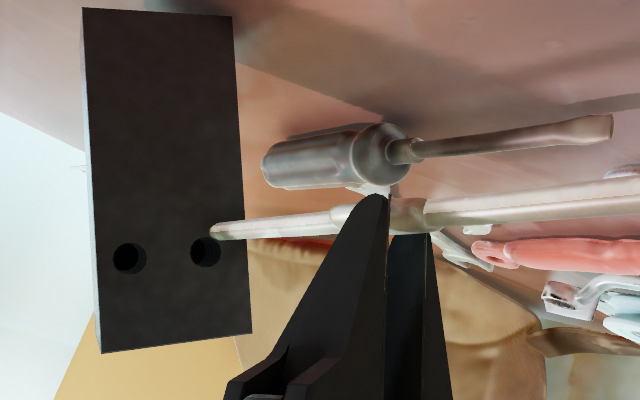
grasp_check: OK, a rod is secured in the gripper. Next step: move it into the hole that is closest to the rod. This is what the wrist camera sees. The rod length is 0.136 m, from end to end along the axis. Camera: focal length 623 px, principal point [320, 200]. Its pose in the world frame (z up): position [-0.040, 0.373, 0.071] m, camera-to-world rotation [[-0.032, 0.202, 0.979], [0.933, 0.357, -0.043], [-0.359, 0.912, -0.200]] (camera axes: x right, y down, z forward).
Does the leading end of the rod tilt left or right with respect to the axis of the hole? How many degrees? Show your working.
Leading end at [213, 232]
50 mm back along its center line: [326, 222]
If it were straight, that would be at [271, 230]
The difference has a component of 57.2 px right
At about 4.94 px/mm, that's 57.2 / 4.94 = 11.6 mm
Its back end leans asin(11.6 / 50) = 13° that way, so its leading end points left
So: left, 13°
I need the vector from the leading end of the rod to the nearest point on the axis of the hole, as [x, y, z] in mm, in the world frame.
[0.2, 0.4, 5.5]
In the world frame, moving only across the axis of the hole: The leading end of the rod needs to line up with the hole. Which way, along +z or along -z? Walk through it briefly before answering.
Move right ≈ -1.7 mm, along [0.34, 0.86, -0.39]
Move toward the bottom of the picture ≈ 5.2 mm, along [0.14, 0.36, 0.92]
z: -1.7 × -0.39 + 5.2 × 0.92 = 5.4 mm
So: +z
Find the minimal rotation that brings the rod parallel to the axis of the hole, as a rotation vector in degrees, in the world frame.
[2, 6, 12]
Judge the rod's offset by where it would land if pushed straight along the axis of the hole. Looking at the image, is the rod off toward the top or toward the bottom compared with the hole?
It's off toward the top of the image.
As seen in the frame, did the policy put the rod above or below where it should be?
Above
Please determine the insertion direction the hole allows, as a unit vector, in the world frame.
[0.93, -0.37, 0.00]
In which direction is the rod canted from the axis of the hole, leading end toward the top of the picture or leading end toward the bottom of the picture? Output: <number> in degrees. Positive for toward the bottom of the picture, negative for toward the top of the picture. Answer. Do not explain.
+2
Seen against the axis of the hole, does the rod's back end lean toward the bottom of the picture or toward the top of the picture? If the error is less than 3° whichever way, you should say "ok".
ok
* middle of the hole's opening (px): [205, 252]
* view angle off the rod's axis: 26°
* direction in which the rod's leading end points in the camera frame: [-0.58, 0.08, 0.81]
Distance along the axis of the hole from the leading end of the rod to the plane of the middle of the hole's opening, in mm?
Unclear when looking along the axis: roughly 0 to 4 mm. A look from the side would settle it.
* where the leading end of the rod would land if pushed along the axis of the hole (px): [212, 232]
